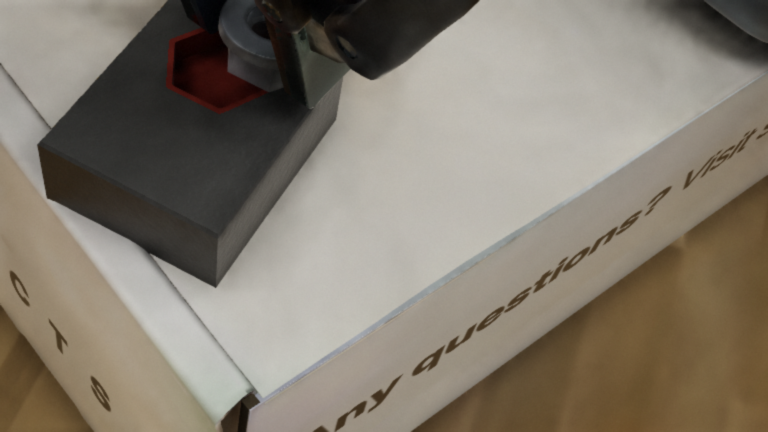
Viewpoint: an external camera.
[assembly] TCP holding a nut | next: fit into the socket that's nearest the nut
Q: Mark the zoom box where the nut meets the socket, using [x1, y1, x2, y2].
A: [50, 0, 410, 360]
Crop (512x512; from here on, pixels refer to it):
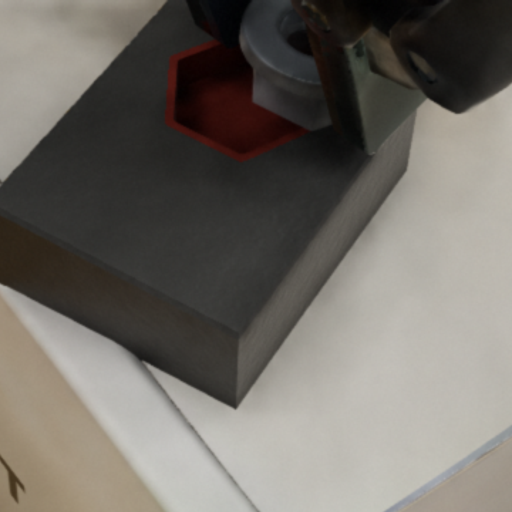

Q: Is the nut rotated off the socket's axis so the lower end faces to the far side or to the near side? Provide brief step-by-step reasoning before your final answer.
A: Lower end at (310, 85)
10 mm back along its center line: (317, 39)
If it were straight, that would be at (314, 43)
The difference has a component of 5.2 px to the far side
At about 4.82 px/mm, that's 5.2 / 4.82 = 1.1 mm
Its tail end leans asin(1.1 / 10) = 6° that way, so its lower end points to the near side
Final answer: near side

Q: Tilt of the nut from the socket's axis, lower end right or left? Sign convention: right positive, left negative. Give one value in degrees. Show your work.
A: Lower end at (310, 85)
10 mm back along its center line: (317, 39)
If it were straight, that would be at (314, 43)
The difference has a component of 3.1 px right
At about 6.46 px/mm, that's 3.1 / 6.46 = 0.5 mm
Its tail end leans asin(0.5 / 10) = 3° that way, so its lower end points left
Final answer: -3

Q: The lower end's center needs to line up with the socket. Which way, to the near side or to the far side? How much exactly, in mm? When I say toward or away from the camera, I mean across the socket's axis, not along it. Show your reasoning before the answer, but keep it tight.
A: Lower end at (310, 85), socket at (244, 93)
Gap along the axis ≈ 4.0 mm
Pushed straight in, it lands at (309, 101)
Its miss has a component of 4.0 px to the near side
Scale that way ≈ 4.74 px/mm
Offset = 4.0 / 4.74 = 0.8 mm
Final answer: far side, 0.8 mm
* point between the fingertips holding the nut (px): (326, 49)
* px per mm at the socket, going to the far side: 4.7
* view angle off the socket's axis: 40°
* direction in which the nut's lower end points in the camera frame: [-0.18, 0.63, 0.76]
